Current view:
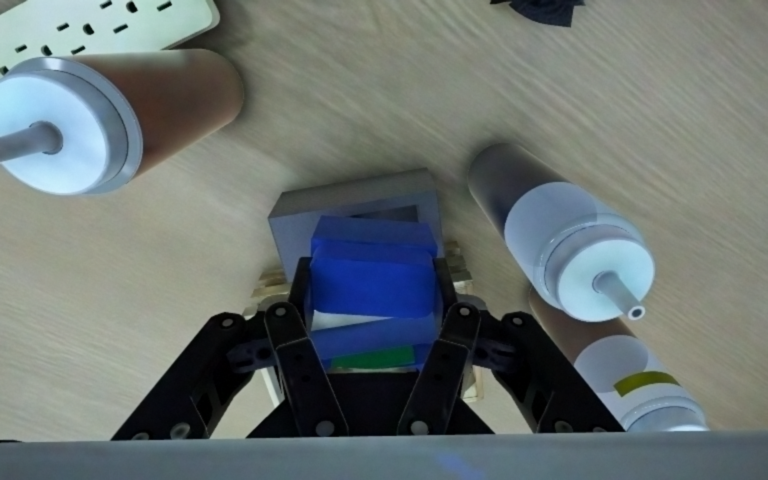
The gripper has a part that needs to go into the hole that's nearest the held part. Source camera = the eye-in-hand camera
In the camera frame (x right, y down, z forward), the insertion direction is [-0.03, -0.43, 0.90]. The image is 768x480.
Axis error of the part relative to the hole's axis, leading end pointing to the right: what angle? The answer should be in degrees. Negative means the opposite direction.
0.6
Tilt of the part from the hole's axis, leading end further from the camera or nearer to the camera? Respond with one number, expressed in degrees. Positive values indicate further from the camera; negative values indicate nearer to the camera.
5.1
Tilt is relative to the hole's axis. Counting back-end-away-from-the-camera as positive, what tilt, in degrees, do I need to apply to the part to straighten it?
5.1 degrees
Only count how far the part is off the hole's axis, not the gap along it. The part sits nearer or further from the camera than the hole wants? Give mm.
Nearer, 5.2 mm.
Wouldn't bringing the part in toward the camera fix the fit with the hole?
No
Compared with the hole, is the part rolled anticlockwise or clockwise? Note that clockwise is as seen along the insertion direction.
clockwise
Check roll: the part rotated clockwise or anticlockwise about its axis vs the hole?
clockwise
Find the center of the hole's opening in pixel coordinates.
[373, 235]
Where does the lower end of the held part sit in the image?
[373, 244]
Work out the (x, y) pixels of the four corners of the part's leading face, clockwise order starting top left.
[320, 215], [429, 223], [423, 271], [318, 264]
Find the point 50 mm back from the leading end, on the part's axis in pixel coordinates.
[372, 281]
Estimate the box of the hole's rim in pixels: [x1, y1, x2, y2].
[319, 204, 425, 264]
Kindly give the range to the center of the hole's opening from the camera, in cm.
27.0 cm
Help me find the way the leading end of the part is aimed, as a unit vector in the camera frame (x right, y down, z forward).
[-0.02, -0.35, 0.94]
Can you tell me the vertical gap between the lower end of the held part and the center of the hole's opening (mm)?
24.3 mm
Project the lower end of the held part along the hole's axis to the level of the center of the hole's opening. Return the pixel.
[372, 227]
